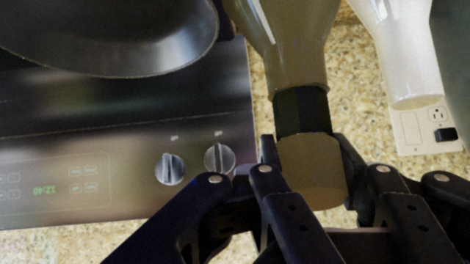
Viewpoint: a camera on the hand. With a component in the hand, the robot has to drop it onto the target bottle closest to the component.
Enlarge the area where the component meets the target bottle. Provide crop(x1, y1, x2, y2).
crop(280, 100, 390, 210)
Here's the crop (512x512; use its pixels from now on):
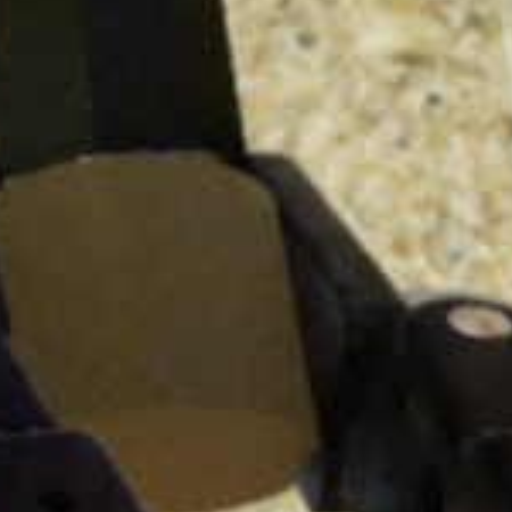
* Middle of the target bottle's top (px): [113, 184]
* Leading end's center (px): [114, 229]
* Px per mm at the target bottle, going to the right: 10.0
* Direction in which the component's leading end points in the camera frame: [0.00, -0.86, 0.52]
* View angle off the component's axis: 62°
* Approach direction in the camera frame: [-0.08, -0.97, 0.25]
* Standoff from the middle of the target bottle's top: 4.6 mm
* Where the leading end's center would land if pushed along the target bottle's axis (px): [108, 185]
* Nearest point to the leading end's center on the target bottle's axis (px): [119, 228]
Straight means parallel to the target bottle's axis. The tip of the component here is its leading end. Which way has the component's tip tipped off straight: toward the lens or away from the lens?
Away from the lens, by 18°.
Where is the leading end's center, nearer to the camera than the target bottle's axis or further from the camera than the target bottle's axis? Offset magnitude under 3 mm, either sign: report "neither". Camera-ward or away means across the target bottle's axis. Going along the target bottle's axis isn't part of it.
neither
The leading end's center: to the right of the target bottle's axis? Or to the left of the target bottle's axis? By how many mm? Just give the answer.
0.5 mm left
